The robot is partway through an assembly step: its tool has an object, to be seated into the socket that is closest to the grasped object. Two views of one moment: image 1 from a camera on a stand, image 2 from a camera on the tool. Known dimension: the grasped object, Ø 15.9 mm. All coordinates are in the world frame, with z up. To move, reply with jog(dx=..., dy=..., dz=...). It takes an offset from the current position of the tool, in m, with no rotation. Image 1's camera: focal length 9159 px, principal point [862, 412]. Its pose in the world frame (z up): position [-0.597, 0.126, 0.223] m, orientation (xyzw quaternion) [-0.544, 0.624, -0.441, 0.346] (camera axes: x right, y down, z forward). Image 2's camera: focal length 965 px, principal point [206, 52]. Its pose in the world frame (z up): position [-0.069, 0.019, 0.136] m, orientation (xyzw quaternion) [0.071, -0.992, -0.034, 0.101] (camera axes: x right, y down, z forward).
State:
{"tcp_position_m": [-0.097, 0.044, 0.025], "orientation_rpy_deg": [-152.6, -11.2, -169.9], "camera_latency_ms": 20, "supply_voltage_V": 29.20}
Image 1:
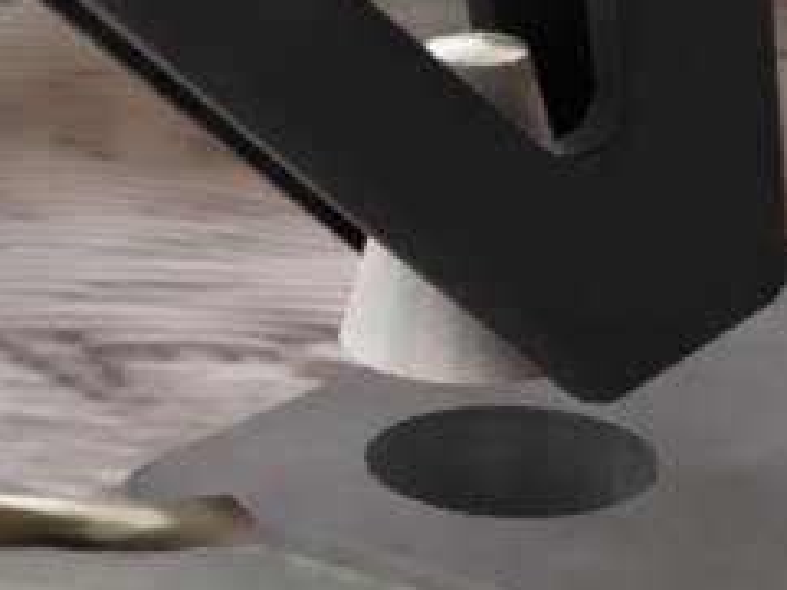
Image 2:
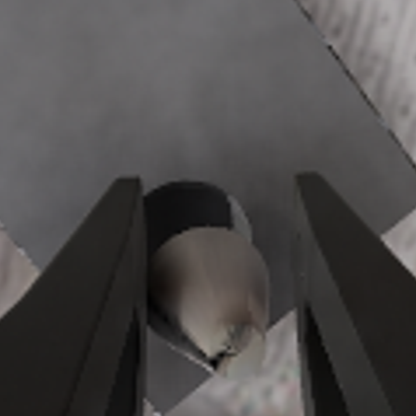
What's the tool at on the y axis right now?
0.044
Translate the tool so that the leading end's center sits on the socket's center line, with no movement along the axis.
jog(dx=0.001, dy=-0.003, dz=0.000)
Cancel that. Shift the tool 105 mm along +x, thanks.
jog(dx=0.105, dy=0.000, dz=0.000)
